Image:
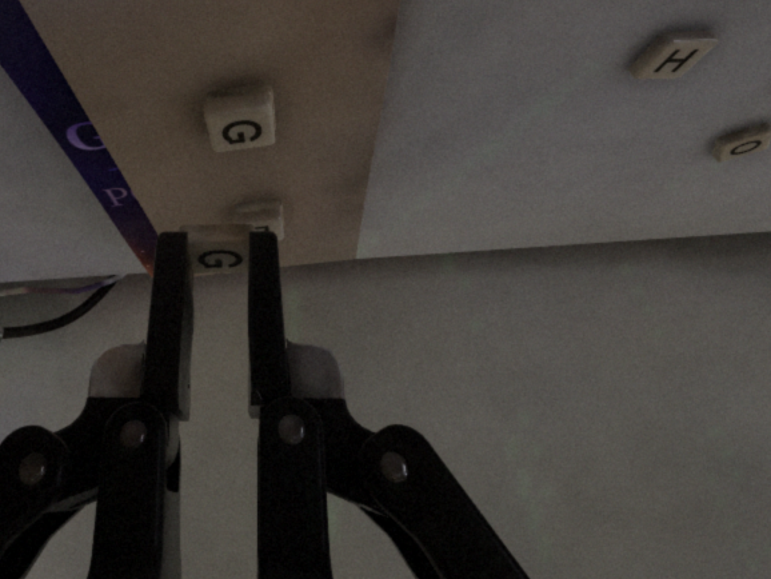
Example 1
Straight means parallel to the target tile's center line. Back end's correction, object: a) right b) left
a
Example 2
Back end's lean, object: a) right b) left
b
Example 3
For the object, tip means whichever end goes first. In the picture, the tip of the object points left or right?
right
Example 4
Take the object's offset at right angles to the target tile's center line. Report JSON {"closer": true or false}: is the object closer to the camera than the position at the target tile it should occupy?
{"closer": false}
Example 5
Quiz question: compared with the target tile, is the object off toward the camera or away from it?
Away from it
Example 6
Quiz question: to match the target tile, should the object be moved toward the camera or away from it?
Toward it
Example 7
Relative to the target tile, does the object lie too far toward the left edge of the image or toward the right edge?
It lies too far toward the left edge.
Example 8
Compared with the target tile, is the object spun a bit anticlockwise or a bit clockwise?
clockwise
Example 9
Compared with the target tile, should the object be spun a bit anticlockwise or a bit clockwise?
anticlockwise
